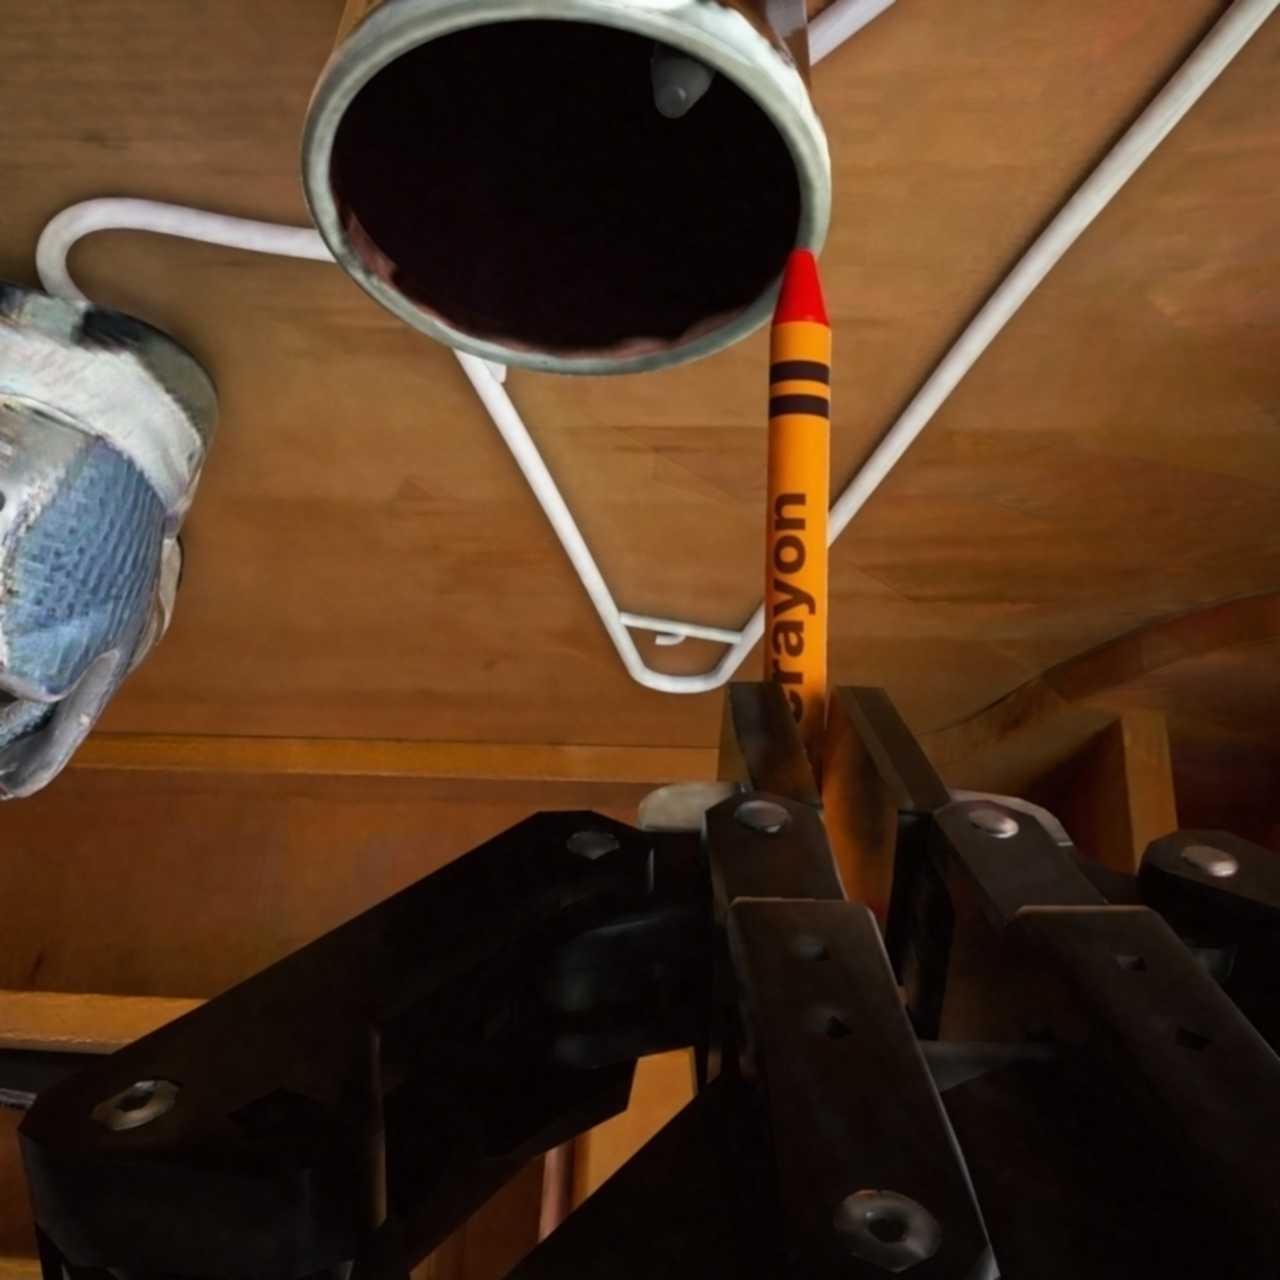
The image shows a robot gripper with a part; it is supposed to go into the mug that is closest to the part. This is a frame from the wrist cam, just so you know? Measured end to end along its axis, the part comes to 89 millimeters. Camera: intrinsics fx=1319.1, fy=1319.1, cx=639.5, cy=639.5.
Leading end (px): [801, 251]
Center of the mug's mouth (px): [564, 222]
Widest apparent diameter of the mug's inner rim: 485 px
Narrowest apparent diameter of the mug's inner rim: 338 px
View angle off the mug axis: 48.0°
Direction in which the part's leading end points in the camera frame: [0.03, -0.99, 0.10]
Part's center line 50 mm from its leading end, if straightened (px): [799, 576]
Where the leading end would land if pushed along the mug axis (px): [801, 215]

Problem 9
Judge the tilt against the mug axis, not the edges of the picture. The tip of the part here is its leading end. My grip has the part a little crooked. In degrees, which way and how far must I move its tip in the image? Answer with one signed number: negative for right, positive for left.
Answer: -1.6°

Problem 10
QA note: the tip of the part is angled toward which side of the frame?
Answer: Left

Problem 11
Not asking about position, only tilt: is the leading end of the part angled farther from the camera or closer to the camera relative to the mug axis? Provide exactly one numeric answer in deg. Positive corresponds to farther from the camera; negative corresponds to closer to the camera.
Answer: -19.3

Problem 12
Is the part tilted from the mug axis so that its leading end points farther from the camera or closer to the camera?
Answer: Closer

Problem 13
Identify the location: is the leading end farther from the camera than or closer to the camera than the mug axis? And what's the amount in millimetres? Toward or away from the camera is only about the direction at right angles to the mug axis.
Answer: Closer, 3.8 mm
